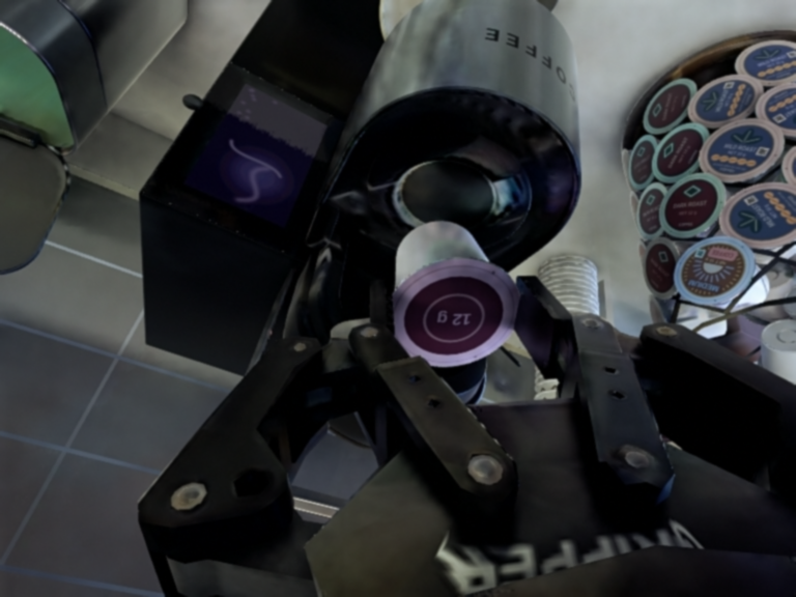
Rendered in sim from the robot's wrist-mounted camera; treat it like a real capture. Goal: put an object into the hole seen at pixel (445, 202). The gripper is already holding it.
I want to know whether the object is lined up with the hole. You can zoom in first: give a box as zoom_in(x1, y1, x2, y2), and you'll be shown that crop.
zoom_in(240, 20, 630, 410)
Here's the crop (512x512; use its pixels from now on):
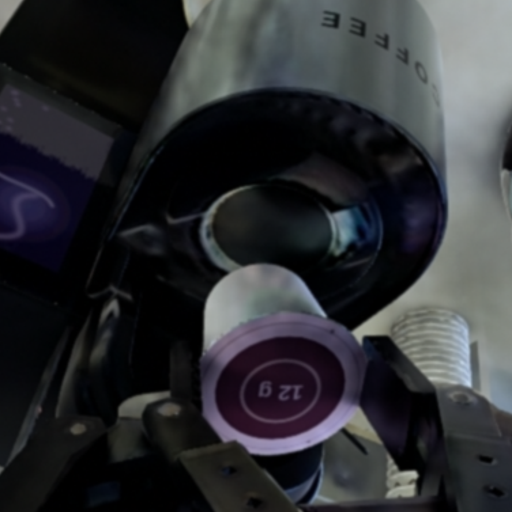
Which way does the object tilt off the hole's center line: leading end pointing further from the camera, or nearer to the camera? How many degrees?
23° further
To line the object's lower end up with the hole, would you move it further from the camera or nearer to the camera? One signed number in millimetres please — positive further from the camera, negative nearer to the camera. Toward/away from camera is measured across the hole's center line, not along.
9.9
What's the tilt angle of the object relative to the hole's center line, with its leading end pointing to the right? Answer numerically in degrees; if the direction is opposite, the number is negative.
-13
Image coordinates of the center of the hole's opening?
(269, 239)
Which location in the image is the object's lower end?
(257, 311)
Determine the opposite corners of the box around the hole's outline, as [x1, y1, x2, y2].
[202, 185, 339, 284]
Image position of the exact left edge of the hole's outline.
(202, 229)
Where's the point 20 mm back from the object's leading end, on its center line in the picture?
(267, 343)
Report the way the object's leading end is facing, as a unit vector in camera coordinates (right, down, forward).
[-0.08, -0.58, 0.81]
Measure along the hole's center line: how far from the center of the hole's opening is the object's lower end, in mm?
44.1 mm
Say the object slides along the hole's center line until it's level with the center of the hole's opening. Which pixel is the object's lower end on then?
(273, 221)
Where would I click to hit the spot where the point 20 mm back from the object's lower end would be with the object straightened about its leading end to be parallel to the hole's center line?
(249, 359)
